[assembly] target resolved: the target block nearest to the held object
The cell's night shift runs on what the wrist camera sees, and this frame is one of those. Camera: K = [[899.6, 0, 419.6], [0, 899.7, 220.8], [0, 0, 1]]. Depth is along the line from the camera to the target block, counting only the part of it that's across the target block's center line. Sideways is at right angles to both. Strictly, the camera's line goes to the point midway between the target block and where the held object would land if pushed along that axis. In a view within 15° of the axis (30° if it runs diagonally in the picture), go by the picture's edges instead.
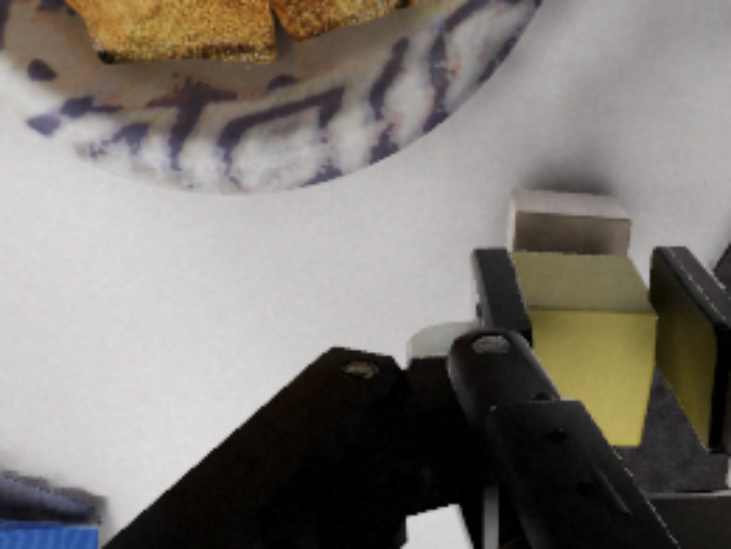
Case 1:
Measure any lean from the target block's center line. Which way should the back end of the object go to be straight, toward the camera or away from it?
Toward the camera, by 8°.
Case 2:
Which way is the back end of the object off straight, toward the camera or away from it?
Away from the camera, by 8°.
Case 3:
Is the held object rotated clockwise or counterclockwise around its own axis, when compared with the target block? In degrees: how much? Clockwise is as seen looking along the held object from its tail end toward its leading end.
0°
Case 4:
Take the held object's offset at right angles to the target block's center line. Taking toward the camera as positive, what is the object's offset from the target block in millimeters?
-6 mm
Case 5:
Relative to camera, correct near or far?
Near
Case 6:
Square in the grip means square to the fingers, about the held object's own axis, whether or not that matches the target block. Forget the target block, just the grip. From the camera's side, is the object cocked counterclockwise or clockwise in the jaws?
clockwise
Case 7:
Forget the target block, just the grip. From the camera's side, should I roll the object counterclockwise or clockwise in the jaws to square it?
counterclockwise
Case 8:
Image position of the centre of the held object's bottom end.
x=555, y=314
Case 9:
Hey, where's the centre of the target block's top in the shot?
x=569, y=261
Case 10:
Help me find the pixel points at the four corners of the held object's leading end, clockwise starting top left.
x=494, y=248, x=631, y=256, x=612, y=375, x=481, y=369
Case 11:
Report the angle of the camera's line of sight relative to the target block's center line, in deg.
17°
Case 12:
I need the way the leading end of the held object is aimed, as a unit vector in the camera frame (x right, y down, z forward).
[-0.03, -0.34, 0.94]
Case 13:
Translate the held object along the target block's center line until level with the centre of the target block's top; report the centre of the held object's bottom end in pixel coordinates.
x=548, y=296
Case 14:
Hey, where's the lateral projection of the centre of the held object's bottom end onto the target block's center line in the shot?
x=577, y=276
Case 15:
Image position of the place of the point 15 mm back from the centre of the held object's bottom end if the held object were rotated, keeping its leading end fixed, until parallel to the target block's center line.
x=564, y=337
